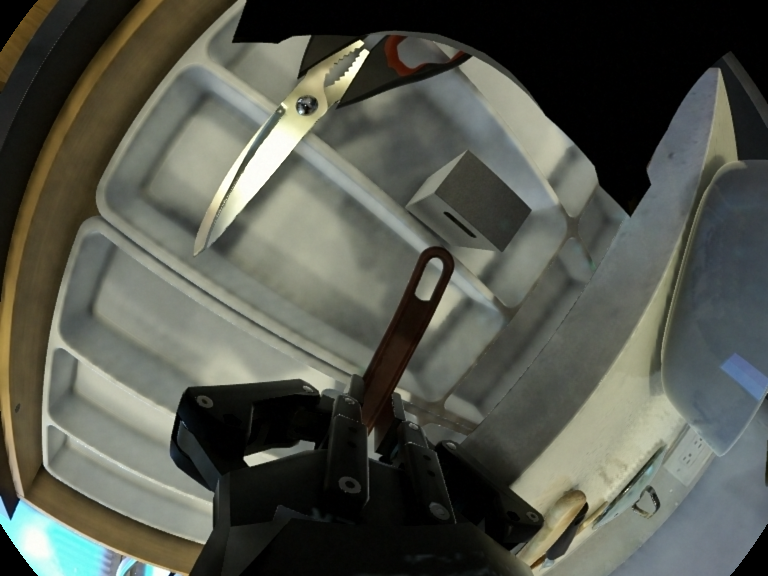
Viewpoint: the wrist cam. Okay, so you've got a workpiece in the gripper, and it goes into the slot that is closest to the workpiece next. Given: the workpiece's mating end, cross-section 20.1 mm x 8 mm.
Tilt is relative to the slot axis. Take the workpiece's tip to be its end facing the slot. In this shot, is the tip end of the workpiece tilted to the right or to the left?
It's tilted to the left.
